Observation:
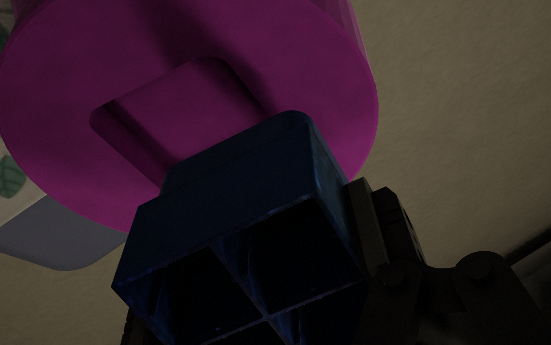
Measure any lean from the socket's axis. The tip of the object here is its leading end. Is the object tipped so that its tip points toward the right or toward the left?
Its tip points toward the right.

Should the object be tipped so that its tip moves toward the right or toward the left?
Its tip should move toward the left.

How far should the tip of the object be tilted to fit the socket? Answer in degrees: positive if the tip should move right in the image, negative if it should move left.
-3.5°

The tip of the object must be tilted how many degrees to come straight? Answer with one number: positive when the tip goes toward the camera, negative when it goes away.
+15.3°

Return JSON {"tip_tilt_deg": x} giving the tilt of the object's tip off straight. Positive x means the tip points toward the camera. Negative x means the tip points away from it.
{"tip_tilt_deg": -15.3}

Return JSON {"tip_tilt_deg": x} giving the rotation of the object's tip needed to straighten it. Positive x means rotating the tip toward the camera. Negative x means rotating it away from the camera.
{"tip_tilt_deg": 15.3}

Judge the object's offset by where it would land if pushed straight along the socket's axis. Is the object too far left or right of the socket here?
right

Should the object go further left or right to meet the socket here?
left

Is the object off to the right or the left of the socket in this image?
The right

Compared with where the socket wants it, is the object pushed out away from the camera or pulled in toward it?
Pushed out

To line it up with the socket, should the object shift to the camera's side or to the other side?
the camera's side
